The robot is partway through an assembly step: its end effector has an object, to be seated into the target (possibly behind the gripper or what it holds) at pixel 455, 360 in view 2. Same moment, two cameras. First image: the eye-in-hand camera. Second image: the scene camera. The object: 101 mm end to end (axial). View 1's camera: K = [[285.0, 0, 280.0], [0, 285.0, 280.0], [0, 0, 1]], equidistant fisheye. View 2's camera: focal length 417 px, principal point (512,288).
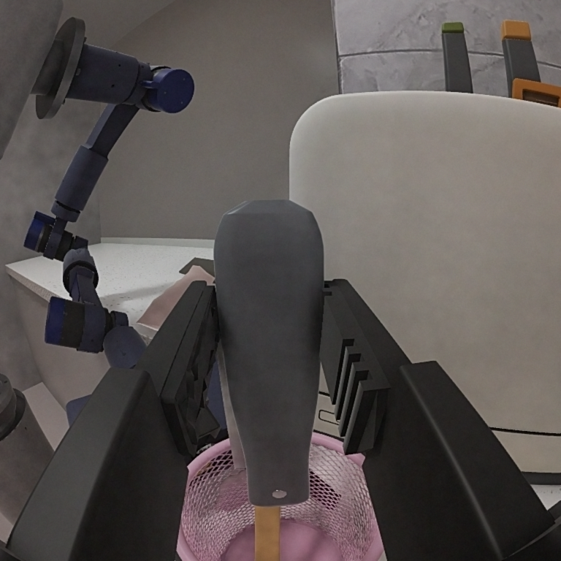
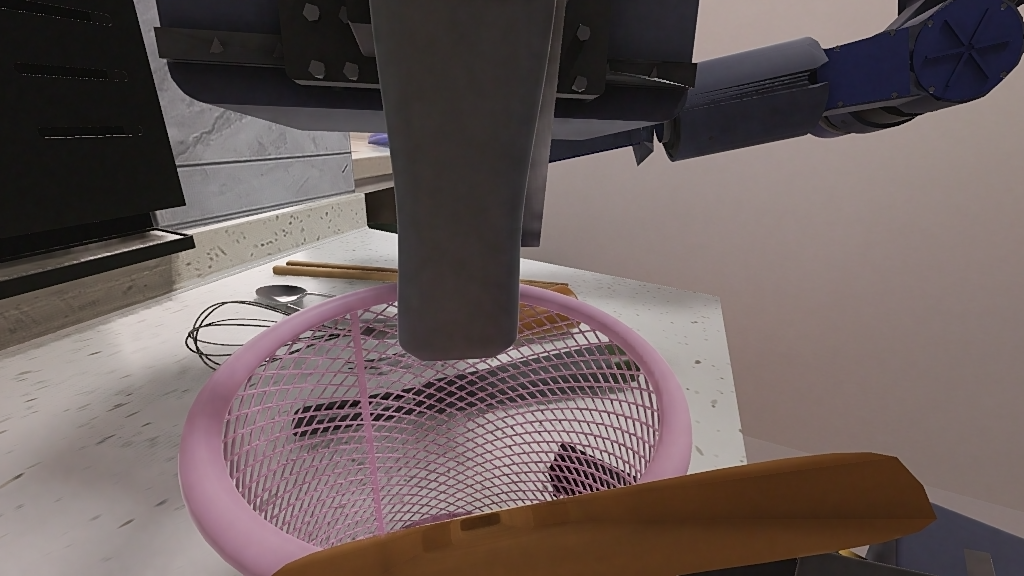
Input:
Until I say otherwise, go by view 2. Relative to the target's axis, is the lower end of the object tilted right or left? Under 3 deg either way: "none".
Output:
none
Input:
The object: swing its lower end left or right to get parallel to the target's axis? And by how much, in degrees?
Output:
right, 1 deg
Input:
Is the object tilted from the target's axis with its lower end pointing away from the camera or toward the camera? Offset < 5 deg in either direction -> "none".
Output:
none
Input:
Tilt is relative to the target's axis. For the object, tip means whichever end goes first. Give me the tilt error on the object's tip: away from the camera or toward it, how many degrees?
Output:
Away from the camera, 3°
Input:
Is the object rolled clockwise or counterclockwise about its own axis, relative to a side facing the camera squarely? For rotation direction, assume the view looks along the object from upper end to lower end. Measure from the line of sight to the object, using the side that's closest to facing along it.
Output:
counterclockwise
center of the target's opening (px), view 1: (280,501)
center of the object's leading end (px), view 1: (279,499)
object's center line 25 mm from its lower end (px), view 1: (276,458)
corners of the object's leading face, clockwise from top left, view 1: (253,492), (302,489), (305,505), (254,509)
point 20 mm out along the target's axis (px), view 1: (279,472)
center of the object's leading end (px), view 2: (457,349)
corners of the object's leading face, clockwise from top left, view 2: (408,338), (502,335), (509,359), (406,364)
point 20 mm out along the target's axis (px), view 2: (455,262)
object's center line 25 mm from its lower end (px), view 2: (460,224)
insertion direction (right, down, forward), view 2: [-0.05, 0.92, 0.40]
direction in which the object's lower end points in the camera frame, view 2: [-0.07, 0.89, 0.45]
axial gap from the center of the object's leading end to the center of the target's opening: 2 mm
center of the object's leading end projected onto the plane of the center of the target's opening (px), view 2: (457,358)
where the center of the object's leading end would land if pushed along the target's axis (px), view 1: (279,502)
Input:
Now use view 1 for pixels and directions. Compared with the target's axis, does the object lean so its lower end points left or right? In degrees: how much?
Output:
right, 1 deg
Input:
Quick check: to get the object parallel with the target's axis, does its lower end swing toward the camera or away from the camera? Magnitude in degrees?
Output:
away, 3 deg
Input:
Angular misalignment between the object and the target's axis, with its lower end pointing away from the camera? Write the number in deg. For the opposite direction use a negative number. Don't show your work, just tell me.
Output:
-3
